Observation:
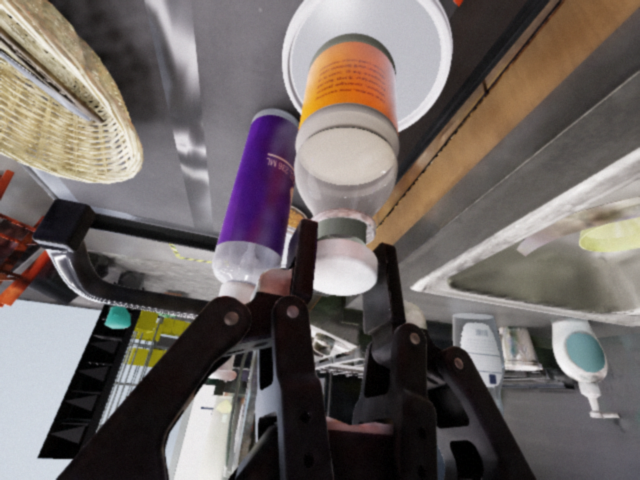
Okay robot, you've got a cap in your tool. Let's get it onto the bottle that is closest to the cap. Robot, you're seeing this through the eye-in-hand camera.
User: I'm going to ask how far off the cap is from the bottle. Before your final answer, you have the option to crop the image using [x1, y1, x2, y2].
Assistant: [290, 180, 420, 310]
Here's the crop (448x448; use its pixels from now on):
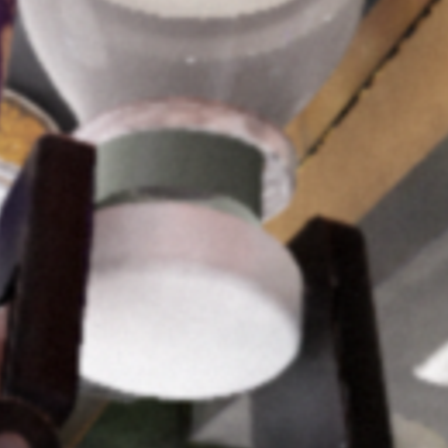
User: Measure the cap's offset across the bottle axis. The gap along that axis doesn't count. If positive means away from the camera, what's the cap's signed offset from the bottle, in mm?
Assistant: -10 mm
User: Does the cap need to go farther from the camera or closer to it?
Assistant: Farther from the camera, by 10 mm.
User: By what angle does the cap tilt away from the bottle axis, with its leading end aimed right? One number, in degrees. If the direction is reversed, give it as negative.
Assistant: +1
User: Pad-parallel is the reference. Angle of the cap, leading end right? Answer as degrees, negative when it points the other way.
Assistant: +3
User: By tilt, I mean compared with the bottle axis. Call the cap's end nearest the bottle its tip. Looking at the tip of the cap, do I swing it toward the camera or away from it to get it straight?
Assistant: Toward
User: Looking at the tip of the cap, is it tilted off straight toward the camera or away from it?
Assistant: Away
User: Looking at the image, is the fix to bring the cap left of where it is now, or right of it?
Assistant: The fix is to bring it right.
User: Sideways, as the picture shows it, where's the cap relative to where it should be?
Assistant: Too far left
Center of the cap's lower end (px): (169, 279)
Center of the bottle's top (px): (181, 187)
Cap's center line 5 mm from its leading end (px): (166, 312)
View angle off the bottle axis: 61°
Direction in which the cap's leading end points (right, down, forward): [0.12, -0.81, 0.58]
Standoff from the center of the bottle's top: 19 mm
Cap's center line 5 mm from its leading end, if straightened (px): (166, 314)
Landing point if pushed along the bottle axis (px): (177, 154)
